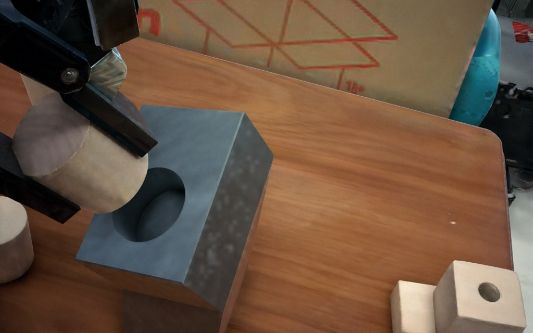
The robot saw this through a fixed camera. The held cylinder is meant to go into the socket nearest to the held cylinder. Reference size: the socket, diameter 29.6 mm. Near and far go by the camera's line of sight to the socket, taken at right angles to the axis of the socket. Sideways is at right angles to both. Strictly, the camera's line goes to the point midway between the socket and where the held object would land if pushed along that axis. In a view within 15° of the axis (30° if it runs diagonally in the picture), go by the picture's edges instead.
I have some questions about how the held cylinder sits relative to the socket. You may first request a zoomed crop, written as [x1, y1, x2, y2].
[50, 100, 270, 320]
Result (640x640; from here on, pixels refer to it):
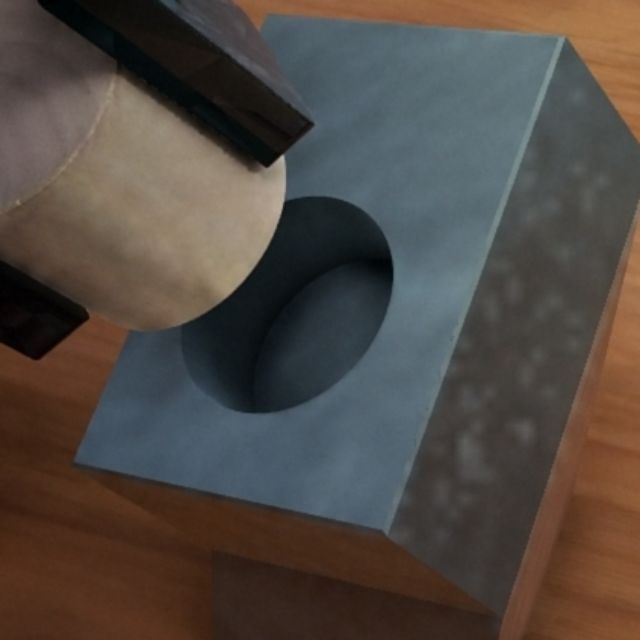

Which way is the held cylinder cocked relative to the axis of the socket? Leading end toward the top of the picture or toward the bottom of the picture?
Up

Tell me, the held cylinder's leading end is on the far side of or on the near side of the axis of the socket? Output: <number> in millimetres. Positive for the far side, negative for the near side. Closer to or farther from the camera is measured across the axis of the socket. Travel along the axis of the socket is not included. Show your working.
Leading end at [179, 213], socket at [285, 301]
Gap along the axis ≈ 23.7 mm
Pushed straight in, it lands at [283, 301]
Its miss has a component of 2.1 px to the far side
Scale that way ≈ 6.21 px/mm
Offset = 2.1 / 6.21 = 0.3 mm
=> 0.3
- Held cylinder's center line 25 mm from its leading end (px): [31, 116]
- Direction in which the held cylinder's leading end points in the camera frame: [0.40, 0.40, 0.82]
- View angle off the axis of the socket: 40°
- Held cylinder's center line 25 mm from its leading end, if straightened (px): [47, 100]
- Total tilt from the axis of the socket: 5°
